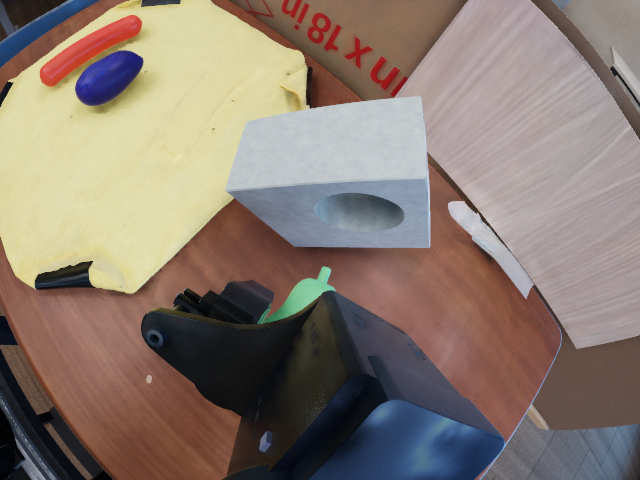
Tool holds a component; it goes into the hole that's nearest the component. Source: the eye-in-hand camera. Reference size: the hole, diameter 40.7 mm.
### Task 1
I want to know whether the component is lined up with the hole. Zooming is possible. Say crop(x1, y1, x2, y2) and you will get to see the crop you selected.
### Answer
crop(200, 80, 460, 340)
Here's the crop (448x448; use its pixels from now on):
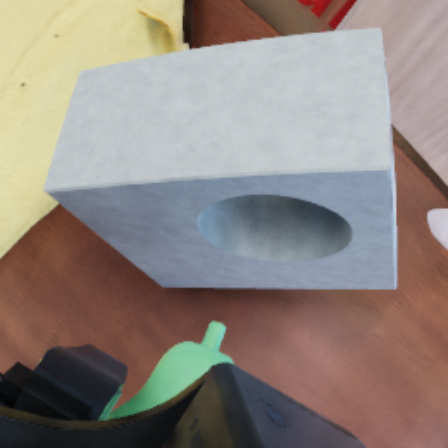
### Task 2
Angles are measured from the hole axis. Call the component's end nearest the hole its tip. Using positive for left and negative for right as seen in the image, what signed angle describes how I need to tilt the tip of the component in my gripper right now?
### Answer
14°
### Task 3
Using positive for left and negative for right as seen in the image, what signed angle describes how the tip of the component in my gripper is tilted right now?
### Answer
-14°
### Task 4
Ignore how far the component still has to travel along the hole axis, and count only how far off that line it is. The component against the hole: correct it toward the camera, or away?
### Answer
toward the camera
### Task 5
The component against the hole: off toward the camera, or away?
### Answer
away
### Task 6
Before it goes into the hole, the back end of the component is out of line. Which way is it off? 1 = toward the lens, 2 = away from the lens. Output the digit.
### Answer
2
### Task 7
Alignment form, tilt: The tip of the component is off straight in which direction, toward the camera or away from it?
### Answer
The tip is off straight by 6° toward the camera.
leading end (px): (219, 323)
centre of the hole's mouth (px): (274, 232)
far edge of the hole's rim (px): (268, 260)
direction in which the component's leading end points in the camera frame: [0.37, -0.91, 0.20]
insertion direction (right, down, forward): [0.13, -0.94, 0.32]
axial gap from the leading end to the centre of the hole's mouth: 24.4 mm
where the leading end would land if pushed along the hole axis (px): (230, 234)
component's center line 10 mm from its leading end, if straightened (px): (214, 362)
